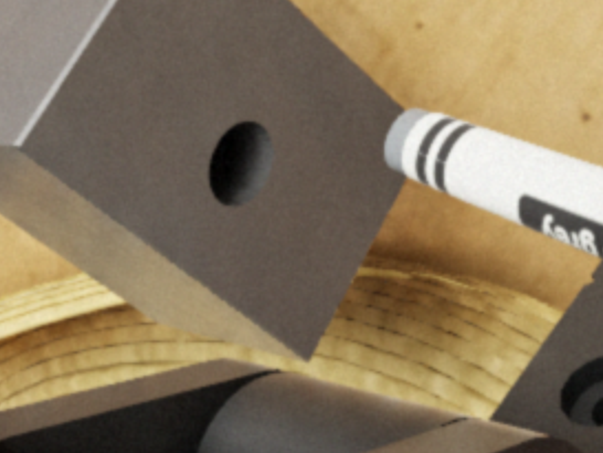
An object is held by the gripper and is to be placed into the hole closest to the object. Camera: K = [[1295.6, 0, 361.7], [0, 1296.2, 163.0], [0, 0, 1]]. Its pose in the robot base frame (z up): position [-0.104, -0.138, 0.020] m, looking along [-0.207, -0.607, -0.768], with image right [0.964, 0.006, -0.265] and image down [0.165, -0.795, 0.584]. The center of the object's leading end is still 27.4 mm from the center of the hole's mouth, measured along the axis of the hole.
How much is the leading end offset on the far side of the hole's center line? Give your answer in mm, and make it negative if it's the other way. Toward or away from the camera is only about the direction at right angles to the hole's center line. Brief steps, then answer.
Leading end at [403, 137], hole at [241, 163]
Gap along the axis ≈ 27.4 mm
Pushed straight in, it lands at [275, 133]
Its miss has a component of 32.3 px away from the camera
Scale that way ≈ 5.98 px/mm
Offset = 32.3 / 5.98 = 5.4 mm
=> 5.4
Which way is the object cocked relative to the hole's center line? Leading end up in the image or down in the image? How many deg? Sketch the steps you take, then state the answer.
Leading end at [403, 137]
30 mm back along its center line: [563, 196]
If it were straight, that would be at [590, 144]
The difference has a component of 53.5 px down in the image
At about 9.56 px/mm, that's 53.5 / 9.56 = 5.6 mm
Its rear end leans asin(5.6 / 30) = 11° that way, so its leading end points up in the image
=> Up, 11°
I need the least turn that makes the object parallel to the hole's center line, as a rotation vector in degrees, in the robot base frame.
[-7, 9, 4]
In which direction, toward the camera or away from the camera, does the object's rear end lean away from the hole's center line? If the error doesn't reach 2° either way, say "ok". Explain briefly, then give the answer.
If it were straight, the object would be seen about 41° from end-on
It's seen about 36° from end-on
Its rear end leans 41 - 36 = 5° toward the camera, so its leading end points away from the camera
=> Toward
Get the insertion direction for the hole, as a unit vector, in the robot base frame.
[-0.77, -0.44, -0.45]
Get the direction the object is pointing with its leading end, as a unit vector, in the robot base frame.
[-0.71, -0.33, -0.62]
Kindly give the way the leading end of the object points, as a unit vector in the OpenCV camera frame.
[-0.53, -0.22, 0.82]
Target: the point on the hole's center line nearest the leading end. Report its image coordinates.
[368, 172]
